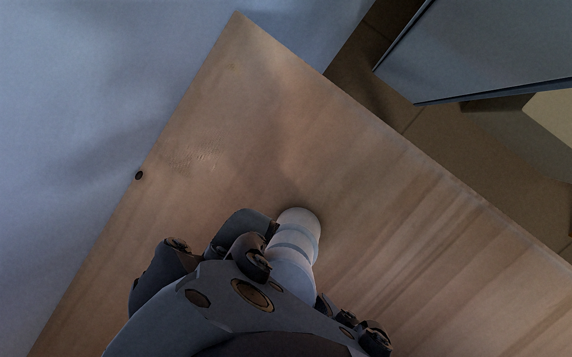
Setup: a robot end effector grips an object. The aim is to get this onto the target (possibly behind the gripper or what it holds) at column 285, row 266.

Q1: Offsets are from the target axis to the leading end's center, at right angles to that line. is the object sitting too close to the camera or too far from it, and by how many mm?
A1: too close to the camera, 2.2 mm
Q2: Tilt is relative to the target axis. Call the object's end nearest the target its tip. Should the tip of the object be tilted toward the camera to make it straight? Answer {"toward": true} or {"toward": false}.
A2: {"toward": true}
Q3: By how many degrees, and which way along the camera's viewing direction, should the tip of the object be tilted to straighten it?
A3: 13° toward the camera
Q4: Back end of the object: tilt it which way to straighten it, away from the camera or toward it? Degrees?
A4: Away from the camera, 13°
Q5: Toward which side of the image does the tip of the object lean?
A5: Left
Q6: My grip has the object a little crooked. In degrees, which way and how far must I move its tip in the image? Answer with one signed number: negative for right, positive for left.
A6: -4°
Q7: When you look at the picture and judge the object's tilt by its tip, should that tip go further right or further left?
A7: The tip should go further right.
